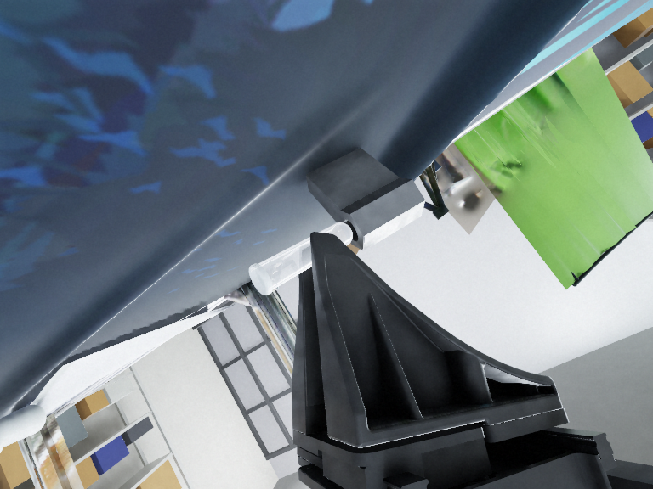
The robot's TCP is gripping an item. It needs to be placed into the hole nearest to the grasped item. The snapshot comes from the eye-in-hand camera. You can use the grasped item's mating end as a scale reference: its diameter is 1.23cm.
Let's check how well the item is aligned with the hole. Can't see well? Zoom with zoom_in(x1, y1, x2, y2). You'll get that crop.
zoom_in(260, 170, 390, 300)
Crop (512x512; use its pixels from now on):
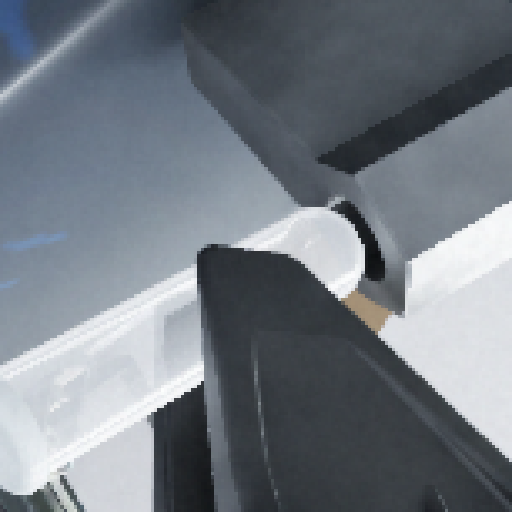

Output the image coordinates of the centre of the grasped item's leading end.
x=346, y=239

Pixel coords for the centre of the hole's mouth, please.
x=355, y=238

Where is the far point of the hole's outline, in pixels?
x=341, y=246

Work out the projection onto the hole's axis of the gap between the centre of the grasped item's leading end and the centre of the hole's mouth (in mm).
1.3 mm

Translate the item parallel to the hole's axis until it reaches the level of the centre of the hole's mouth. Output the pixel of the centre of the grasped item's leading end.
x=354, y=235

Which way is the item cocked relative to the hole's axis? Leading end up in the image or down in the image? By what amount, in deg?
0 deg

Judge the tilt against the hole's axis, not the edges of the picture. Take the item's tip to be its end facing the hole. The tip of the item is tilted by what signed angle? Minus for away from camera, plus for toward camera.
-19°
